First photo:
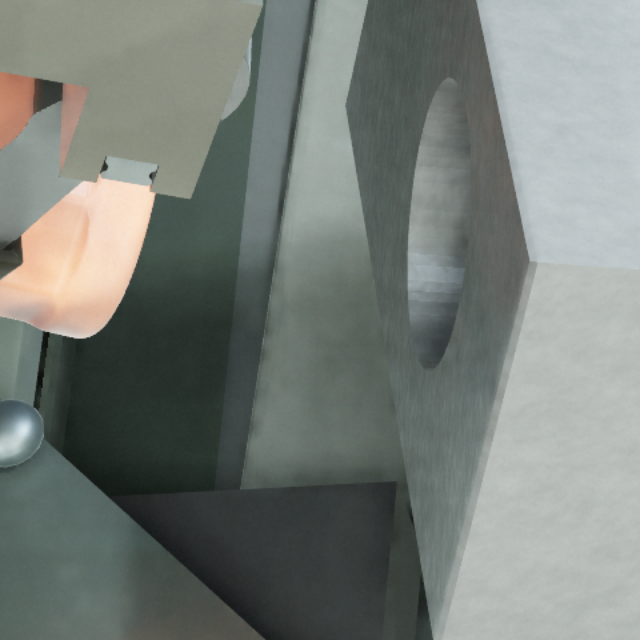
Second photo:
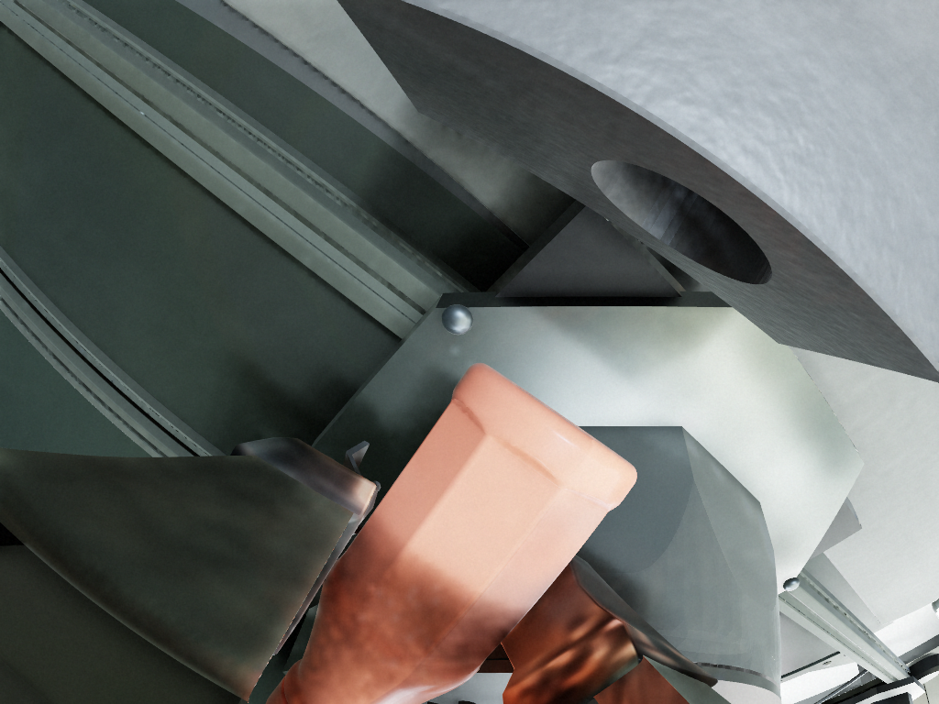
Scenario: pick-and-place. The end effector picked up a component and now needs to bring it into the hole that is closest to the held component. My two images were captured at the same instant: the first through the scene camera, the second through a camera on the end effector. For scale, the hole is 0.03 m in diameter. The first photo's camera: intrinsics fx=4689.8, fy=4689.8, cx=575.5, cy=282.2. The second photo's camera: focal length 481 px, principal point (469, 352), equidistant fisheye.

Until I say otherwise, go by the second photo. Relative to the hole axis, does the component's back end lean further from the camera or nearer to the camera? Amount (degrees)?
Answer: 9.8° nearer

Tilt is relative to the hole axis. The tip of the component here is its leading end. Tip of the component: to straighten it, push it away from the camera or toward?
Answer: Toward
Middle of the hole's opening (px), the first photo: (438, 224)
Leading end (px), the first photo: (125, 200)
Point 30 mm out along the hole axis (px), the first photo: (146, 203)
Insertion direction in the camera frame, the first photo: [0.97, 0.07, 0.23]
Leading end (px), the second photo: (559, 414)
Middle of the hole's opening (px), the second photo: (680, 225)
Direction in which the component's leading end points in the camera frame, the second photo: [0.57, -0.82, -0.01]
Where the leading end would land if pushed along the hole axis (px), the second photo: (680, 224)
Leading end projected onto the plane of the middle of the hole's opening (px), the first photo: (438, 223)
